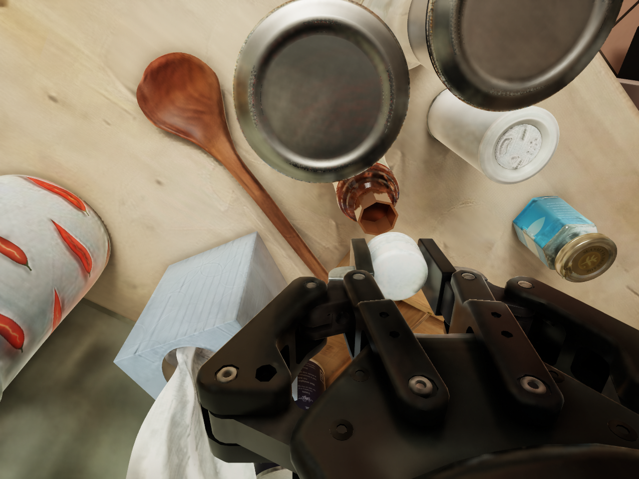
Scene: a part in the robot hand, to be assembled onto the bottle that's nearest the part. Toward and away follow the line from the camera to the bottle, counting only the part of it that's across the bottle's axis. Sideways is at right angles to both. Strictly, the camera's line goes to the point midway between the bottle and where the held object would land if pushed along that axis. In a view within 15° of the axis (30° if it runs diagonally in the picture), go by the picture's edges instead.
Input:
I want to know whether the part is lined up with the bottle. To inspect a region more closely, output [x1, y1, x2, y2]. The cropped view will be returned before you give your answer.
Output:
[300, 170, 450, 320]
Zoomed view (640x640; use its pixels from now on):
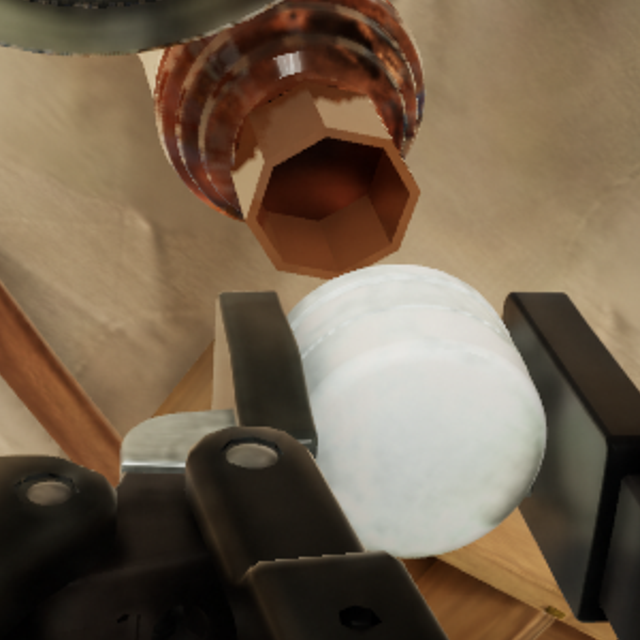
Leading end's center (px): (385, 373)
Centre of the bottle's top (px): (332, 206)
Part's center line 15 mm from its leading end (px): (411, 437)
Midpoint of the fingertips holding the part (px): (383, 364)
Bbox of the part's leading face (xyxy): [262, 261, 509, 478]
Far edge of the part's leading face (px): (425, 469)
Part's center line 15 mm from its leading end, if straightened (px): (415, 448)
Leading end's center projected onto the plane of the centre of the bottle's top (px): (331, 237)

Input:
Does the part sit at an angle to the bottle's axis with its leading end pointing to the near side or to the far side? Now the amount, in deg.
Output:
6° to the far side

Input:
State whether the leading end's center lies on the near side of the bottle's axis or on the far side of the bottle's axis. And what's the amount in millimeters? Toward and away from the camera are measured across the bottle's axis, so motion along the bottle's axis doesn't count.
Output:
4.6 mm to the far side

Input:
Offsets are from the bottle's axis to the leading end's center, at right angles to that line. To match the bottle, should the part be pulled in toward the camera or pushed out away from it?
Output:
Pulled in
